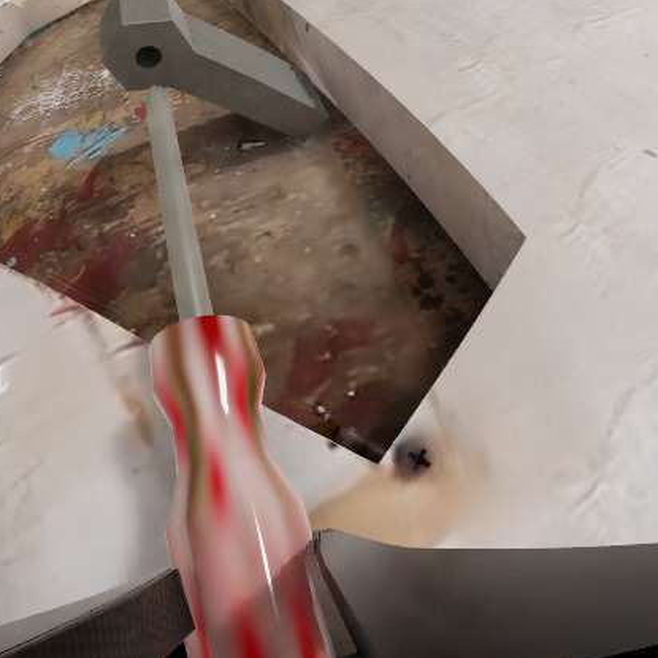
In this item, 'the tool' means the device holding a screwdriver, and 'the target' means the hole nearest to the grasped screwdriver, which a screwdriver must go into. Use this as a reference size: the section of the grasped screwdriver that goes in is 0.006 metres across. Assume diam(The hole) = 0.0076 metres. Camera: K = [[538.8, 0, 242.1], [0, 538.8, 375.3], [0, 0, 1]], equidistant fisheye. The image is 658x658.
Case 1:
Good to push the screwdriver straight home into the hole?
Not yet. Move the screwdriver 3 mm further from the camera. Then slide it straight in.

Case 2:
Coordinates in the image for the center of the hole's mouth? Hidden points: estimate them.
(148, 57)

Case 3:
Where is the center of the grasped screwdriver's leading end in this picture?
(155, 88)

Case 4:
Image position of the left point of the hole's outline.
(135, 59)

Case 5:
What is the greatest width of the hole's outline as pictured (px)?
27

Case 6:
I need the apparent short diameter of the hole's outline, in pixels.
22

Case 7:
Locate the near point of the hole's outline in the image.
(146, 46)

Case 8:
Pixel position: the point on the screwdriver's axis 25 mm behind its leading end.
(165, 150)

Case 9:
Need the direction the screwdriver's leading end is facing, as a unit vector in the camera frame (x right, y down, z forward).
[-0.20, -0.89, 0.40]

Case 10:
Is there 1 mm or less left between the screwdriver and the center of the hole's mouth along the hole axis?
no

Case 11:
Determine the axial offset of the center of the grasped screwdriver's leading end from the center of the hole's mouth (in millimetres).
21

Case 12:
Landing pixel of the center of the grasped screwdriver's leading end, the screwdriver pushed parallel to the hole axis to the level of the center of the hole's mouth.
(148, 49)
